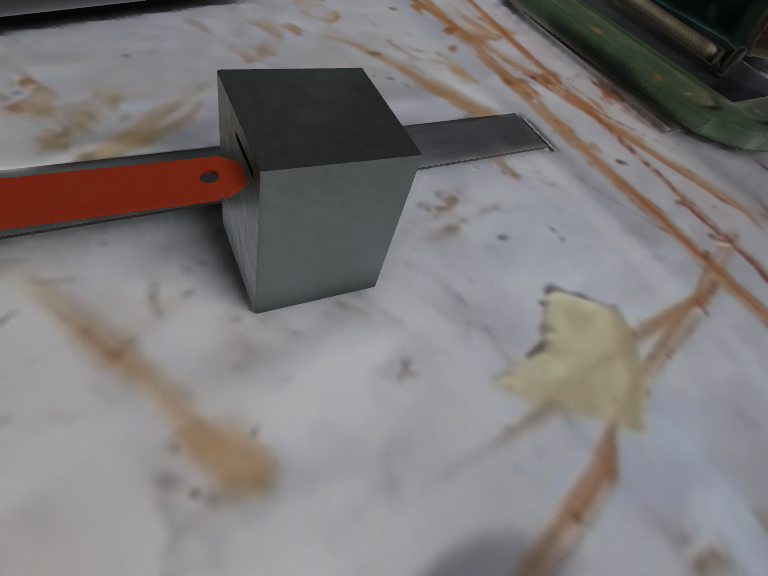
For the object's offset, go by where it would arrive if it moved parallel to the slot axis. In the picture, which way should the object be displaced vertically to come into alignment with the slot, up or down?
Up
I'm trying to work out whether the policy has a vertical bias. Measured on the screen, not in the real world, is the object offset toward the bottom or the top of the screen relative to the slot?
Bottom
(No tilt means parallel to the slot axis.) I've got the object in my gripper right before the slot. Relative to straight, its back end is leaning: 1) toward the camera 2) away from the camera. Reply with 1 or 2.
2
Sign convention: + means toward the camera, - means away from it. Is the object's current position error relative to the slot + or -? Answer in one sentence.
The error is +.
